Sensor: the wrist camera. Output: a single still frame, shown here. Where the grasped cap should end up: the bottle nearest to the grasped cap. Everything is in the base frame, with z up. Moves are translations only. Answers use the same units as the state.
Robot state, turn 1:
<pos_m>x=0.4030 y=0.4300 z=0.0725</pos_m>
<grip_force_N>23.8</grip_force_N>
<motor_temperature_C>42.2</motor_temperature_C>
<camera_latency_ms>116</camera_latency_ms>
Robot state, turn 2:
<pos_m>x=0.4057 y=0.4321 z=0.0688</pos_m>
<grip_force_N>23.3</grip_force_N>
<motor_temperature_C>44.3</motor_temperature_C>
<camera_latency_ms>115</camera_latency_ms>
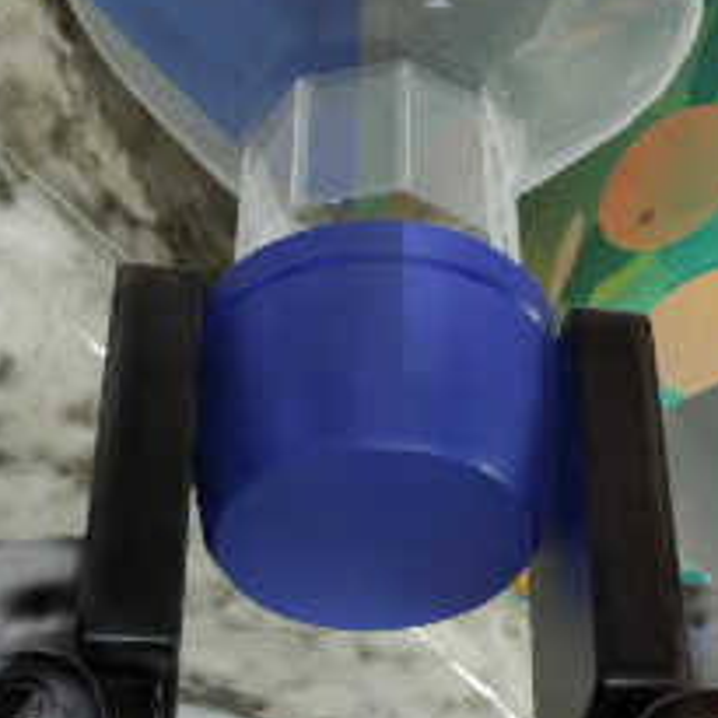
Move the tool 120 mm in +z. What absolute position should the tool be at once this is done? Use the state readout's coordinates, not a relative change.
x=0.4057 y=0.4321 z=0.1888
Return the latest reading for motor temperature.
44.3 C
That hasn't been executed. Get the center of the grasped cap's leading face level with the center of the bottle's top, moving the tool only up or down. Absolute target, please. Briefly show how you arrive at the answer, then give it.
Now at x=0.4057 y=0.4321 z=0.0688
Move by x=0.0000 y=0.0000 z=-0.0069
x: 0.4057 + 0.0000 = 0.4057
y: 0.4321 + 0.0000 = 0.4321
z: 0.0688 - 0.0069 = 0.0619
Answer: x=0.4057 y=0.4321 z=0.0619
